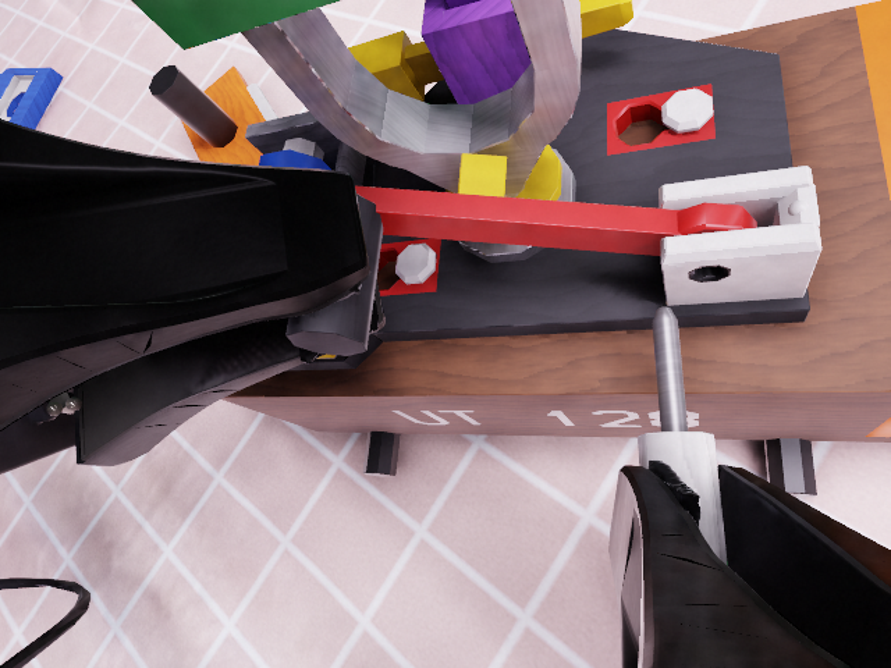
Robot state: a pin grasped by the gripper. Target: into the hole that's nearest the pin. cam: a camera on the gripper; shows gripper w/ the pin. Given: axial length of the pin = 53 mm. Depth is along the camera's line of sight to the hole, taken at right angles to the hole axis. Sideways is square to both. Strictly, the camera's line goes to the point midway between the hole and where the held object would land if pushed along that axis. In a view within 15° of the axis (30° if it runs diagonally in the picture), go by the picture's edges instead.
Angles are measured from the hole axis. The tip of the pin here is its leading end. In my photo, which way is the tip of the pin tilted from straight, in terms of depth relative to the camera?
Toward the camera
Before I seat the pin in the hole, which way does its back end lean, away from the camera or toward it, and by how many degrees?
Away from the camera, by 5 degrees.
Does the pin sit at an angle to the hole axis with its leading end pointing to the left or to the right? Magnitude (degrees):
2° left
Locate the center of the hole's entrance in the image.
(709, 273)
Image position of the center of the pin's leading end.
(663, 308)
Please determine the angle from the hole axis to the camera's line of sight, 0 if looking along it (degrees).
65
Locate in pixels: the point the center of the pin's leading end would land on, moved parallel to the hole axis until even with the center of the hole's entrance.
(662, 276)
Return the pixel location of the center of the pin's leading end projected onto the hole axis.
(711, 305)
